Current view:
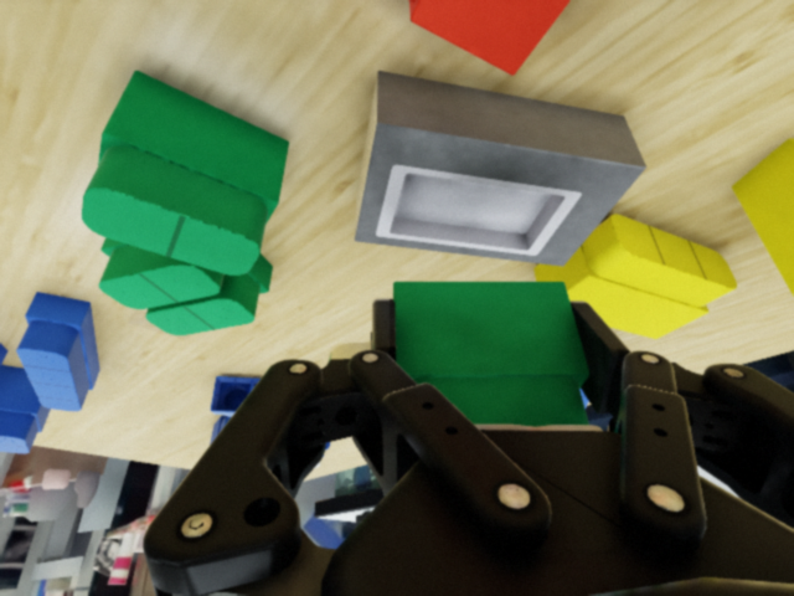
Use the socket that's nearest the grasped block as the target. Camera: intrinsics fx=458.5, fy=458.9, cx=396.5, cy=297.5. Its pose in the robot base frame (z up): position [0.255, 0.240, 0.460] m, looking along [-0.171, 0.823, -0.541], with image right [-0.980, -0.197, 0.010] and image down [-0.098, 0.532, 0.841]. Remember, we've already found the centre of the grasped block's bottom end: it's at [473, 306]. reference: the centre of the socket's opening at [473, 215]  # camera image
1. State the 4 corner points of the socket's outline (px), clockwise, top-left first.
[406, 172], [566, 196], [528, 250], [389, 233]

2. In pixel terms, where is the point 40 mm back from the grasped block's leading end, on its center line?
[486, 402]

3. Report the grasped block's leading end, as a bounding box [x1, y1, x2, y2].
[392, 280, 565, 327]

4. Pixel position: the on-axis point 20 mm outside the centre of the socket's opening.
[478, 251]

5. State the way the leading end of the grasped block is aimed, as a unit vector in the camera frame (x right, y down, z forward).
[-0.01, -0.80, 0.60]

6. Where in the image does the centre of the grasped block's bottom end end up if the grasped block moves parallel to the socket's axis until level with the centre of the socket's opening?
[463, 222]

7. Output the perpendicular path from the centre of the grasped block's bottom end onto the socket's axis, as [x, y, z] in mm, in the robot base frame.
[-3.1, -4.7, 0.0]

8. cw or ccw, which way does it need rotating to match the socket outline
cw

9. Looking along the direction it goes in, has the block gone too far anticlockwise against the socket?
Yes

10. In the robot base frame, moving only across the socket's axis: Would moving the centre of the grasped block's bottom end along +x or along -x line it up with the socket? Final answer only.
-x

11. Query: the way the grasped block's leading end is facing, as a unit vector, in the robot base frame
[-0.01, 0.07, -1.00]

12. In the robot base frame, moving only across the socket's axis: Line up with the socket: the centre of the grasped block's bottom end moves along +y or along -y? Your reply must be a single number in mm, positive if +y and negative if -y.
-4.7

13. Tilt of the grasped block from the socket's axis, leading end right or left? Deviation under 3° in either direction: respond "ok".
ok

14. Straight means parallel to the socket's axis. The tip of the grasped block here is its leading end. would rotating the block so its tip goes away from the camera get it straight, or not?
no

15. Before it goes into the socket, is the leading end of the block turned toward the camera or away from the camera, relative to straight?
away

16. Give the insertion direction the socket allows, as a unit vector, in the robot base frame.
[0.00, 0.00, -1.00]

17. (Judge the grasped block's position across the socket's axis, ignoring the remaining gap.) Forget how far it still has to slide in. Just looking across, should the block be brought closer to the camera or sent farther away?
closer

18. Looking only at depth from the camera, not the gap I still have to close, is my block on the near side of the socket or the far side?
It's on the far side.
